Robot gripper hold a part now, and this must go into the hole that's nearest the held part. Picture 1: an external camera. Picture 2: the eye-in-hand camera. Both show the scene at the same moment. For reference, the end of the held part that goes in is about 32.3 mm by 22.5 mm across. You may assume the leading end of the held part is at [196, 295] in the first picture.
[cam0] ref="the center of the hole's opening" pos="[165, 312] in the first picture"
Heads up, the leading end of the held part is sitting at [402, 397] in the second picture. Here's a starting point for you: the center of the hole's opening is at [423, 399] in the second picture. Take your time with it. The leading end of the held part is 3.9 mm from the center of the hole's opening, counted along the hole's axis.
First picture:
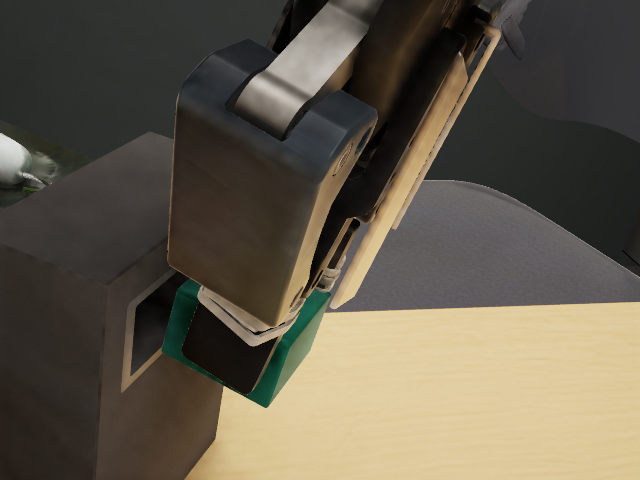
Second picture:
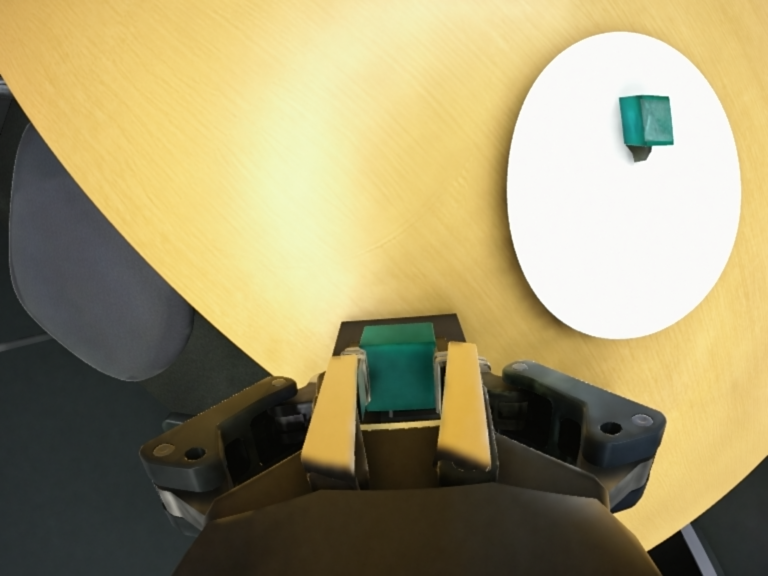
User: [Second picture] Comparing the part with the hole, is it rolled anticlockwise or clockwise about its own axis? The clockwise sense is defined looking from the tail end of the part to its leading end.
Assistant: Clockwise

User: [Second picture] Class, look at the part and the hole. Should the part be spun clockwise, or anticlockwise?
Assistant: anticlockwise
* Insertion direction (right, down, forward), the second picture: [0.09, 0.92, 0.38]
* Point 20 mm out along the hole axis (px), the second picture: [421, 366]
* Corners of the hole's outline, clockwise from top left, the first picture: [135, 306], [199, 252], [190, 318], [129, 377]
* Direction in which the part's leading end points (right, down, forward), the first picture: [-0.89, -0.42, 0.18]

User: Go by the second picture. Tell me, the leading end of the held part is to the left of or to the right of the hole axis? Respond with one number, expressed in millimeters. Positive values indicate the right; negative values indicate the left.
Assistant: -10.1

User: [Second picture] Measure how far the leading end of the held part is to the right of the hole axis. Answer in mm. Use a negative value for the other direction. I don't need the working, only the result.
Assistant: -10.1
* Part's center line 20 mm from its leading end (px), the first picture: [257, 326]

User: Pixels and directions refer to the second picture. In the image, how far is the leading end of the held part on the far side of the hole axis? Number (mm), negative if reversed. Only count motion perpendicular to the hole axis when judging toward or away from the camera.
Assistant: -2.0
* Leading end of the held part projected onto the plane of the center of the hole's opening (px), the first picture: [184, 290]
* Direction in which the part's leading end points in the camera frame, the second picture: [0.09, 0.96, 0.27]

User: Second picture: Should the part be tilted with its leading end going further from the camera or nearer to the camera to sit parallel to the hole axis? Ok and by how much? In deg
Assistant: Further, 7°

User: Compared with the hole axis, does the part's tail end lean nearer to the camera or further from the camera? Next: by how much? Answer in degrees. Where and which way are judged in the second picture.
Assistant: Further, 7°
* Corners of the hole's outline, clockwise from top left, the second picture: [389, 387], [453, 382], [459, 412], [389, 417]
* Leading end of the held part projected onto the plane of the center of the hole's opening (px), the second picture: [402, 403]

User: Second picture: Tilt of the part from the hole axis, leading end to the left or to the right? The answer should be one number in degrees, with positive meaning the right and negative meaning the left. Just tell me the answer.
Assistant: 0
